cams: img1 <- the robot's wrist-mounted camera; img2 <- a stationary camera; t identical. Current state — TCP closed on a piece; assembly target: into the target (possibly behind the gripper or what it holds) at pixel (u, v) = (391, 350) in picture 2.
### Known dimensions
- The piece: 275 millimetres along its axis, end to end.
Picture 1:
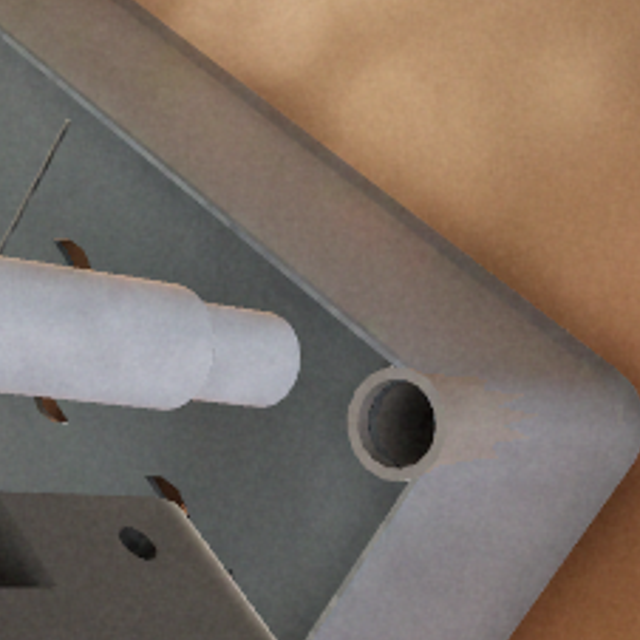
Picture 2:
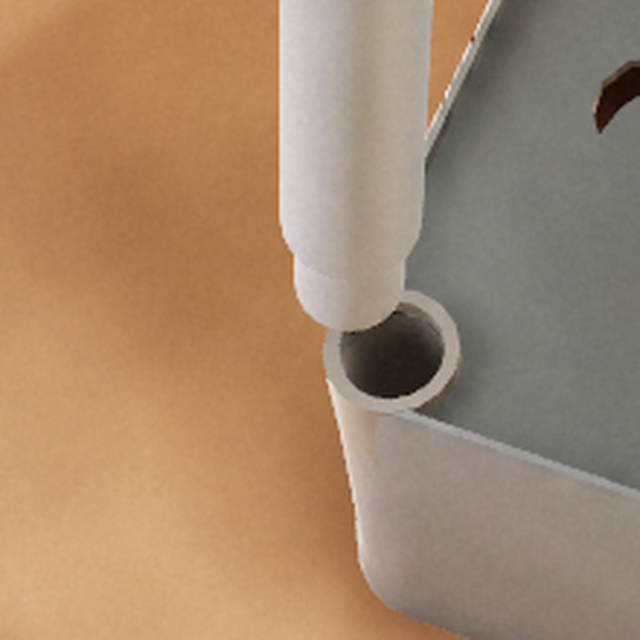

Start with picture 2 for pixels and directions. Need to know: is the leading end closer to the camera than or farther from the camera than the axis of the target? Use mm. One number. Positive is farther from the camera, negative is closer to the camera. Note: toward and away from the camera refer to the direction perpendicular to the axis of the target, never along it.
-8.7
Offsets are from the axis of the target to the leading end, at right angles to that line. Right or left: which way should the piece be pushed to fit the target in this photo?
It should be pushed to the right.
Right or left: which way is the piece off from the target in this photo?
It's off to the left.
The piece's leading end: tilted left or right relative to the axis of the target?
Left
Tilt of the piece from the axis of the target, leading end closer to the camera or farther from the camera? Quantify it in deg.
Farther, 4°
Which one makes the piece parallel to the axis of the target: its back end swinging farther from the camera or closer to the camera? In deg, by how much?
Farther, 4°
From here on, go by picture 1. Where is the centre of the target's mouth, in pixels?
(395, 423)
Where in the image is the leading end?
(263, 359)
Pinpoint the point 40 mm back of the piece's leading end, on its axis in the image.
(38, 329)
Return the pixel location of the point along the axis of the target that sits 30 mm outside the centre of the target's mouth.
(274, 424)
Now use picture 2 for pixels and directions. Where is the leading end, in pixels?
(349, 281)
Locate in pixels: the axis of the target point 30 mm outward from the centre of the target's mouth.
(365, 237)
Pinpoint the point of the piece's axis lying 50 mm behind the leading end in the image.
(354, 93)
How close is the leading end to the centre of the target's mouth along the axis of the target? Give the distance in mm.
37.0 mm
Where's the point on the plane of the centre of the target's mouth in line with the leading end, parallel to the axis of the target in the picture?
(382, 419)
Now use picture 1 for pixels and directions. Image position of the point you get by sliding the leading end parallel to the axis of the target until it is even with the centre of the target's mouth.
(414, 364)
